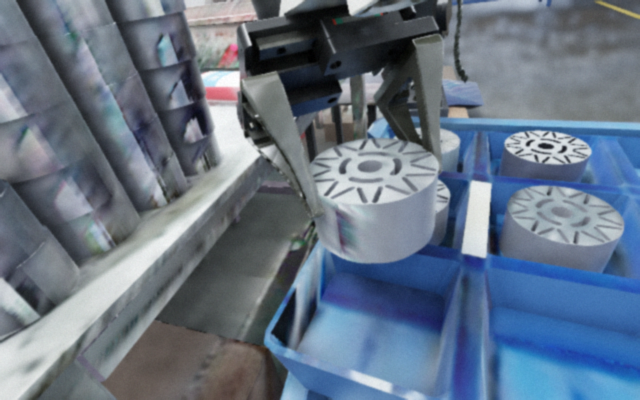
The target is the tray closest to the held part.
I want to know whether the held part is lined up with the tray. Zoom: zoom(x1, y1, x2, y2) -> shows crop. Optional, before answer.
zoom(150, 10, 540, 400)
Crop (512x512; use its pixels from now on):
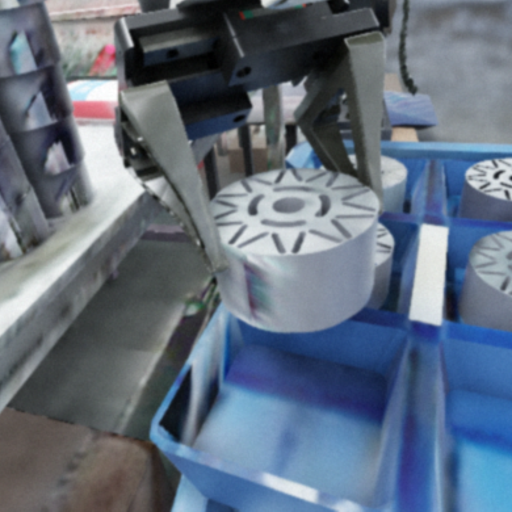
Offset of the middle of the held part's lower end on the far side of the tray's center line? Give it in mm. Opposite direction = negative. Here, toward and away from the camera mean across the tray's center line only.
22.4
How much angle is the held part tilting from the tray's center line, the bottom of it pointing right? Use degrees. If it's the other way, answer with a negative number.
1
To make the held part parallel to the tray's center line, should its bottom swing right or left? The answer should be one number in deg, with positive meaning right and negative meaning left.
-1
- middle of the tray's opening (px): (290, 379)
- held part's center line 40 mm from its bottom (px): (288, 206)
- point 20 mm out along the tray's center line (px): (288, 352)
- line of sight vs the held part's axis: 51°
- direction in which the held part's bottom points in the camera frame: [0.14, 0.81, 0.56]
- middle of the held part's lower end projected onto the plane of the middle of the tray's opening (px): (296, 345)
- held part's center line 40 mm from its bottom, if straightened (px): (290, 206)
